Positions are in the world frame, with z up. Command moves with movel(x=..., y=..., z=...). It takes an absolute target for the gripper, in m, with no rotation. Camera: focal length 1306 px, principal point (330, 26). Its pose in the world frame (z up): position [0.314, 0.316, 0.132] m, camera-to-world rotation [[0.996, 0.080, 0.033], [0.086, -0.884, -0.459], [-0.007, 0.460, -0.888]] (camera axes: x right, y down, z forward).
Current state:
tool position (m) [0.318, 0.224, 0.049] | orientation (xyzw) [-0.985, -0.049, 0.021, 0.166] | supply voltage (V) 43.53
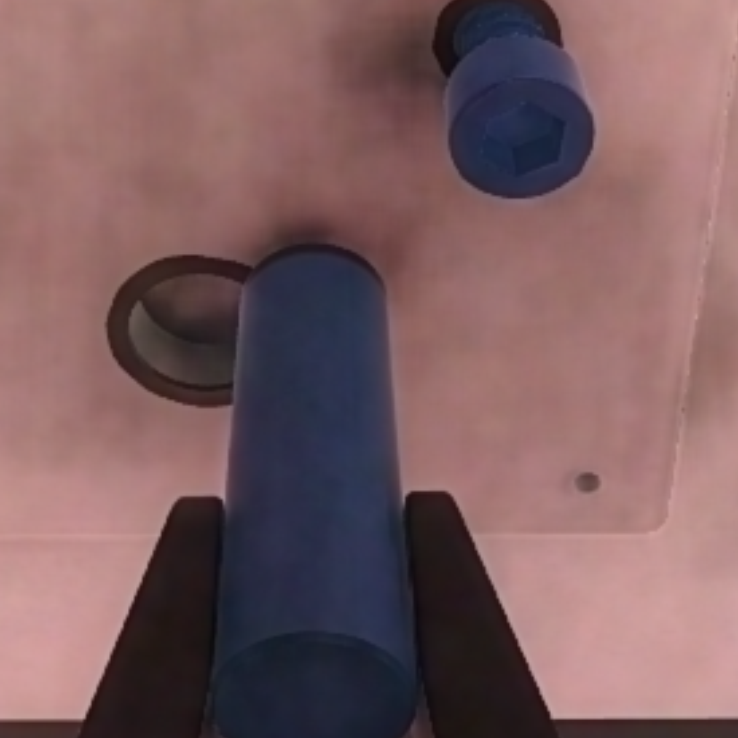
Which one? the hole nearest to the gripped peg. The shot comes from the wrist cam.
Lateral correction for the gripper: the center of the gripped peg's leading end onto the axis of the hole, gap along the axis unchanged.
movel(x=0.306, y=0.216, z=0.049)

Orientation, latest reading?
[-0.985, -0.049, 0.021, 0.166]
